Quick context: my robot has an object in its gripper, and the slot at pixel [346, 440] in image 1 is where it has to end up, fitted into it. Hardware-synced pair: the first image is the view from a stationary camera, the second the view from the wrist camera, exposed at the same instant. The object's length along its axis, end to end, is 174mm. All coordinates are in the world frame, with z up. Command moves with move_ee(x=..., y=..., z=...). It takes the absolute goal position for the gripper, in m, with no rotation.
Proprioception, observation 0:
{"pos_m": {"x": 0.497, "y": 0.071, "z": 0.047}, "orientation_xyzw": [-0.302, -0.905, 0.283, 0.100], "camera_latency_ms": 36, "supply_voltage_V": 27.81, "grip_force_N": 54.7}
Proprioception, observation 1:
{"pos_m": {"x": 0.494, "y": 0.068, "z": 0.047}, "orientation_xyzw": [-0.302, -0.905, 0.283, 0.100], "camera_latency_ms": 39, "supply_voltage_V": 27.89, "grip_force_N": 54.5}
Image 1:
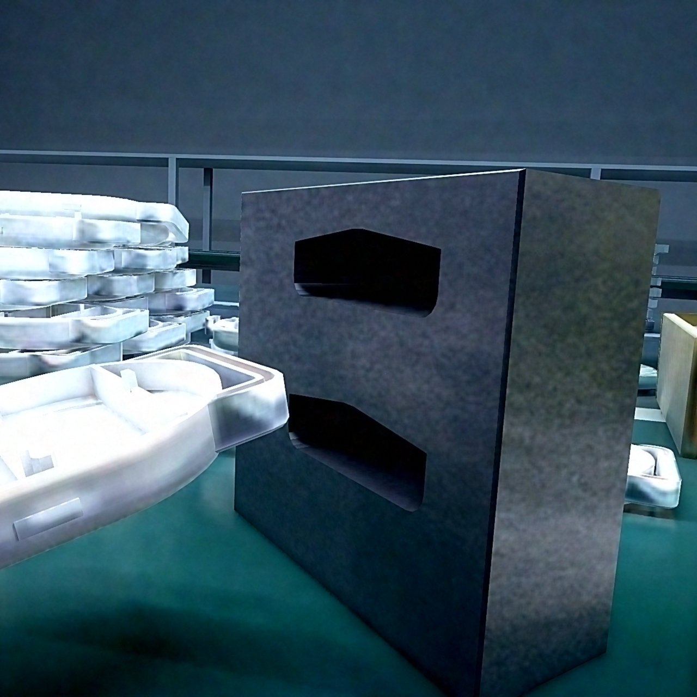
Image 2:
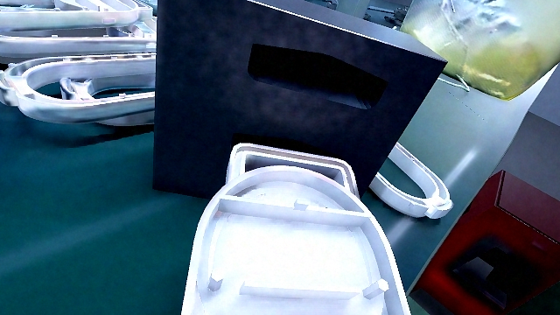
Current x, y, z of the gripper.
{"x": 0.494, "y": 0.068, "z": 0.047}
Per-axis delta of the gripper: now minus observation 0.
{"x": -0.003, "y": -0.003, "z": 0.000}
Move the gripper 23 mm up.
move_ee(x=0.494, y=0.068, z=0.070)
